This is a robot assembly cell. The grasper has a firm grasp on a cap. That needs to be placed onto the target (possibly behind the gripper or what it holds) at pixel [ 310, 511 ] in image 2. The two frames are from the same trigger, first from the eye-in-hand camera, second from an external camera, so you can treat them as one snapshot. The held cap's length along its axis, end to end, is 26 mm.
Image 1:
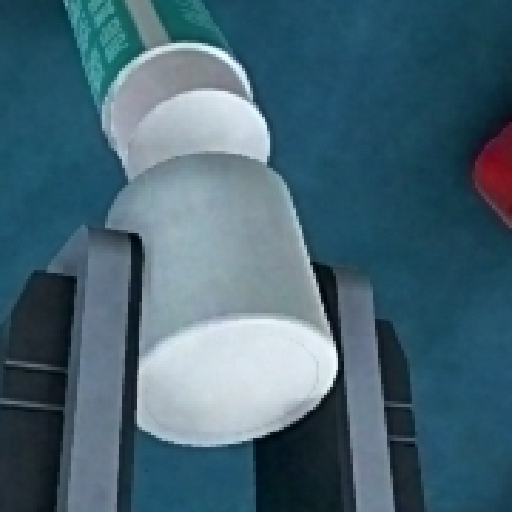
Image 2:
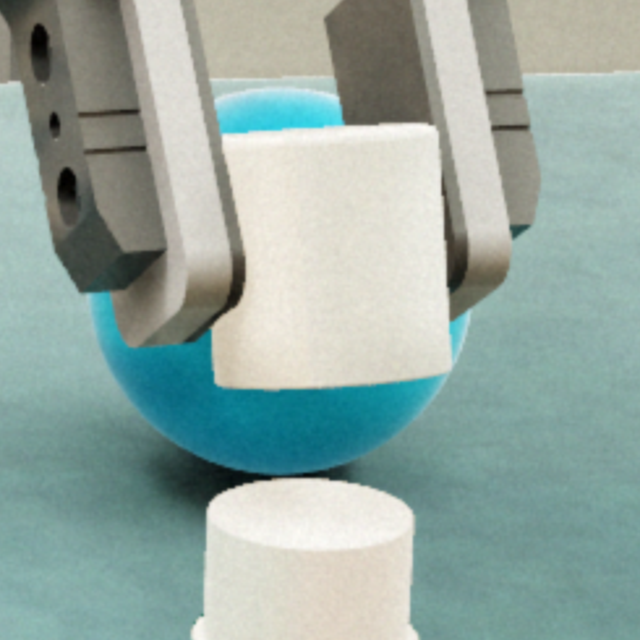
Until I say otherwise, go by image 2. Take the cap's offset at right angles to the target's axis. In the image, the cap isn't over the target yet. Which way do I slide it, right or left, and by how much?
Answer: Left, 1.6 mm
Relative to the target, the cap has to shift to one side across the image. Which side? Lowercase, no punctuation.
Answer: left
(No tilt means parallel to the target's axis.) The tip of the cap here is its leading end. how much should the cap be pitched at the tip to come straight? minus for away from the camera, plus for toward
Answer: -13°
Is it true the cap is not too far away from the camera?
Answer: No
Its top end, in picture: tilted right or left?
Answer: left
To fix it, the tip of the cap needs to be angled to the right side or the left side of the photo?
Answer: It needs to be angled to the left side.
